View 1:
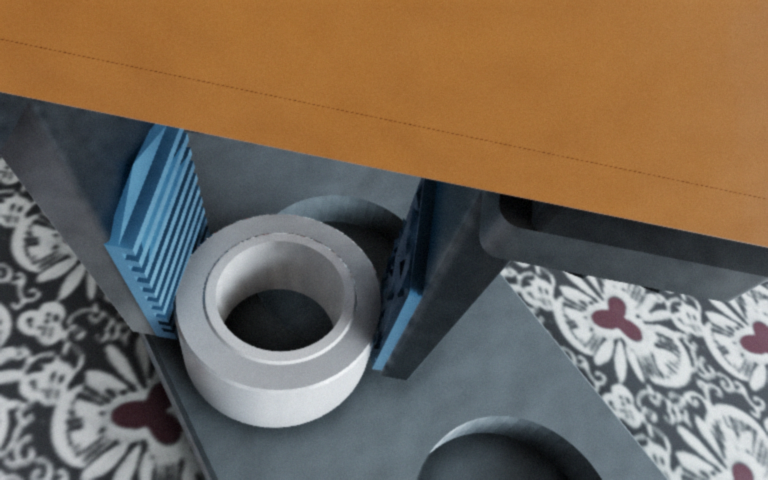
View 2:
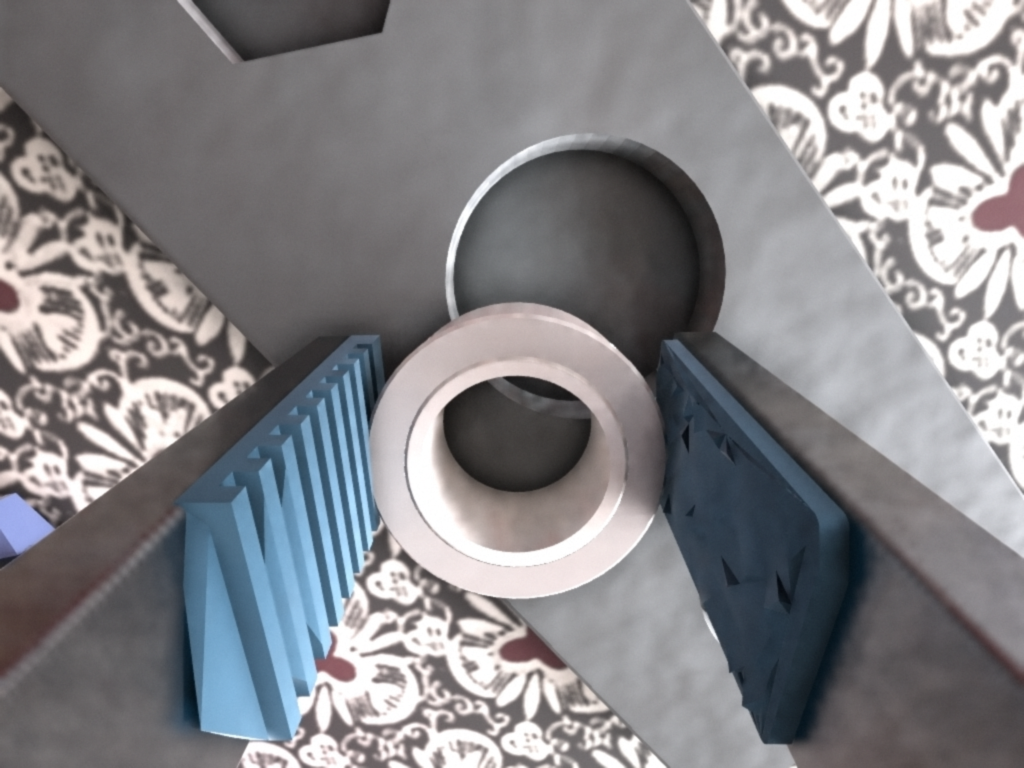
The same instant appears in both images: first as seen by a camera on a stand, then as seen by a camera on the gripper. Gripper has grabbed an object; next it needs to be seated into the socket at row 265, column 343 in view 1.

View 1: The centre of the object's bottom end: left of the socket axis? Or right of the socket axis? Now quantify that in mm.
left, 11.4 mm
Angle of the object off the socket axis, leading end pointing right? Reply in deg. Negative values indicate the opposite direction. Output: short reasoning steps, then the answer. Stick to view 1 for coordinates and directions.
Leading end at (278, 337)
10 mm back along its center line: (280, 315)
If it were straight, that would be at (281, 315)
The difference has a component of 0.9 px left
At about 4.97 px/mm, that's 0.9 / 4.97 = 0.2 mm
Its rear end leans asin(0.2 / 10) = 1° that way, so its leading end points right
Answer: 1
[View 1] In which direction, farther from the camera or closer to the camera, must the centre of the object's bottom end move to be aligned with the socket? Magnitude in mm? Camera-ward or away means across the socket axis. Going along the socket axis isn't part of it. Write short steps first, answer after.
Leading end at (278, 337), socket at (343, 265)
Gap along the axis ≈ 0.5 mm
Pushed straight in, it lands at (278, 338)
Its miss has a component of 83.4 px closer to the camera
Scale that way ≈ 3.79 px/mm
Offset = 83.4 / 3.79 = 22.0 mm
Answer: farther, 22.0 mm
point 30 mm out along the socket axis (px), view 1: (363, 183)
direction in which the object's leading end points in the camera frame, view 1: [-0.17, 0.58, 0.79]
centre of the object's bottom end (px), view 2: (517, 423)
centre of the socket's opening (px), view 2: (585, 284)
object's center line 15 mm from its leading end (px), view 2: (516, 457)
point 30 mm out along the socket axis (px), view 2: (627, 298)
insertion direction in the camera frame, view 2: [0.00, -0.23, 0.97]
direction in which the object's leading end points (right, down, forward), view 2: [0.02, -0.23, 0.97]
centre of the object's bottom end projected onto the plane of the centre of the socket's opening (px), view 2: (517, 422)
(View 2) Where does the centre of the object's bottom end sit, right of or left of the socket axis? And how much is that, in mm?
left, 10.6 mm
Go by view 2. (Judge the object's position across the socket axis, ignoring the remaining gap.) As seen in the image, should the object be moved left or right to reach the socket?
Right
